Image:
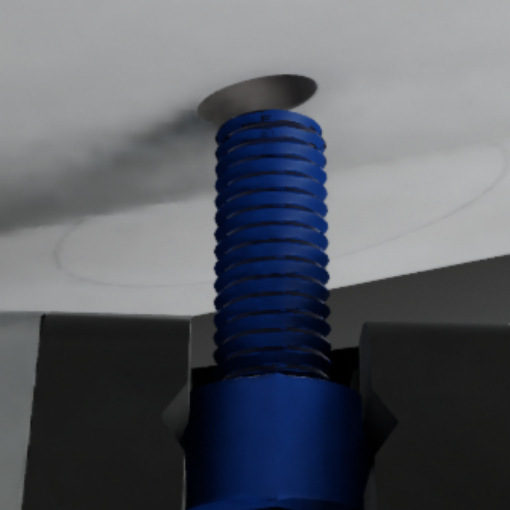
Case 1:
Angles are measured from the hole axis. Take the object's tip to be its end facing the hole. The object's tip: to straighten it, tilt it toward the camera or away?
Toward, by 8.8°.
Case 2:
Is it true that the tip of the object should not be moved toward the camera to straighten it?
No
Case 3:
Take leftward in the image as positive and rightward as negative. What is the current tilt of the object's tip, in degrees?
-11.1°
